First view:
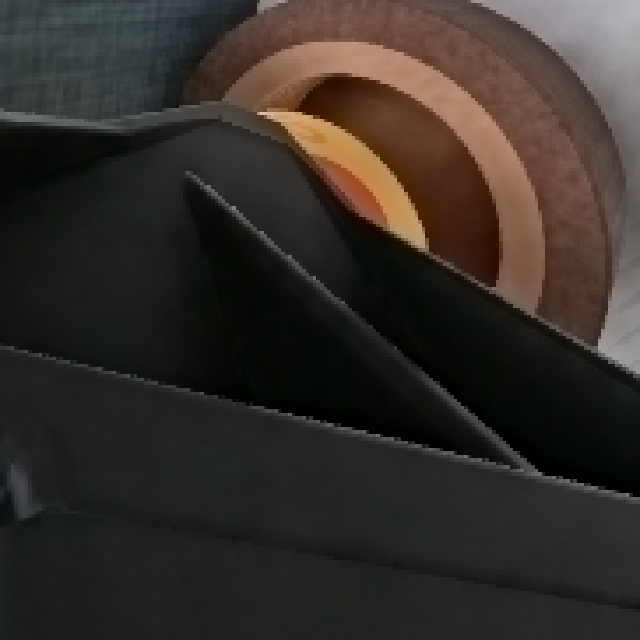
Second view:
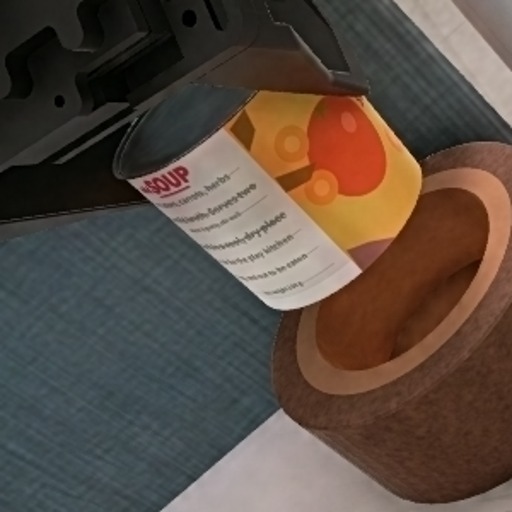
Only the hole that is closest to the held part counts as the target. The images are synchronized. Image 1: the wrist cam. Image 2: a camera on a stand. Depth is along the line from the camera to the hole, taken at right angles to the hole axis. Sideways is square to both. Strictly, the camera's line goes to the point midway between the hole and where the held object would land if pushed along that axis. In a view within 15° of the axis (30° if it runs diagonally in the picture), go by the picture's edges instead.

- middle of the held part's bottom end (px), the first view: (286, 255)
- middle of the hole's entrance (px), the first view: (344, 217)
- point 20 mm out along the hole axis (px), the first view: (306, 243)
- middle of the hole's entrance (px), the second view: (399, 275)
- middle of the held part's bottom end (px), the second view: (338, 228)
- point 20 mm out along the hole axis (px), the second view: (354, 234)
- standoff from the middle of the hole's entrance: 23.7 mm
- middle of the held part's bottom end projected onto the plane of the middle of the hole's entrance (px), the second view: (391, 276)
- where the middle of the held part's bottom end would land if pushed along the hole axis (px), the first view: (333, 223)

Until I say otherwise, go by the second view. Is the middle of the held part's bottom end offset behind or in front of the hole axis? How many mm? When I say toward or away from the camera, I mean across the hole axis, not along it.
2.7 mm behind

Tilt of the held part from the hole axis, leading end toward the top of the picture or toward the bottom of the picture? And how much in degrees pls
4 deg down

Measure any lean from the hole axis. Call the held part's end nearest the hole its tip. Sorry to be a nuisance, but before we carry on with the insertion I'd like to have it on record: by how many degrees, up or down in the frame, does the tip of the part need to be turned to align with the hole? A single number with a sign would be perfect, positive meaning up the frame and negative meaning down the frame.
+4°

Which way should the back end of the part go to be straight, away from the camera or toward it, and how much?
Toward the camera, 2 degrees.

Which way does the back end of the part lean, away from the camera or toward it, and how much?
Away from the camera, 2 degrees.

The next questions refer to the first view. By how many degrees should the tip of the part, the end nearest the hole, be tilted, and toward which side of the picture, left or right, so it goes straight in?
2° to the left

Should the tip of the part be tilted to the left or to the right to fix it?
The tip should be tilted to the left.
